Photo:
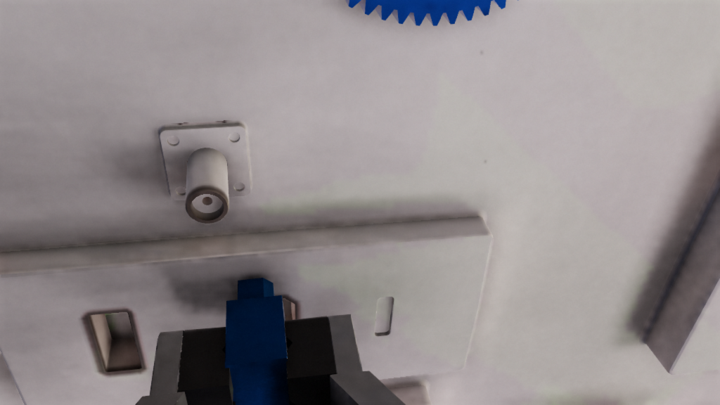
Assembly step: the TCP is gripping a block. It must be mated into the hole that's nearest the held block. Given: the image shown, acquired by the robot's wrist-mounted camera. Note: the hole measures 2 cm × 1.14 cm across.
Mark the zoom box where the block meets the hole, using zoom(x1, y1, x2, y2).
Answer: zoom(100, 115, 390, 405)
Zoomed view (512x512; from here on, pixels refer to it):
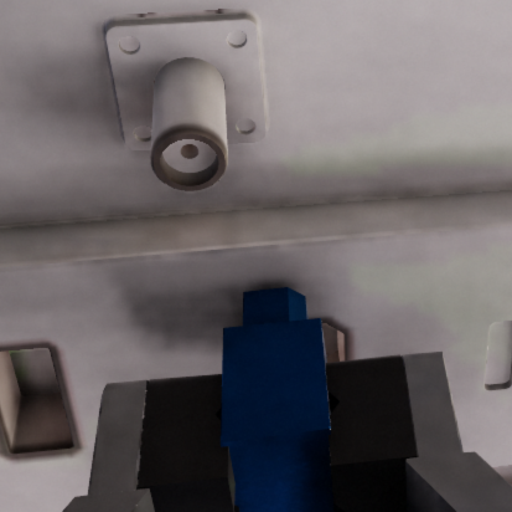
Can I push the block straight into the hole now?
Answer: No. Roll the block 3° clockwise, as seen from its rear end. Move the block 2.9 mm to the right and 10.5 mm further from the camera. Then slide it straight in.
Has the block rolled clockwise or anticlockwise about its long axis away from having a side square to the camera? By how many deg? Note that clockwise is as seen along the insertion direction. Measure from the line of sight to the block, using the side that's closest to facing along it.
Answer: 5° anticlockwise
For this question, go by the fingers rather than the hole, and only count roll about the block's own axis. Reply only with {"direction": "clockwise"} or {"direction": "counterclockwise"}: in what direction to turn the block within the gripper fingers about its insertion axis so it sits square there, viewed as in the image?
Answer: {"direction": "clockwise"}
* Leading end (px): [280, 333]
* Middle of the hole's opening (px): [305, 375]
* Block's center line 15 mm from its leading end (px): [284, 421]
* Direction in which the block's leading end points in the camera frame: [-0.16, -0.59, 0.79]
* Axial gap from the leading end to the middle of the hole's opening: 1.5 mm
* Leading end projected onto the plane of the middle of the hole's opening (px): [280, 325]
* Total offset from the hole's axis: 10.8 mm
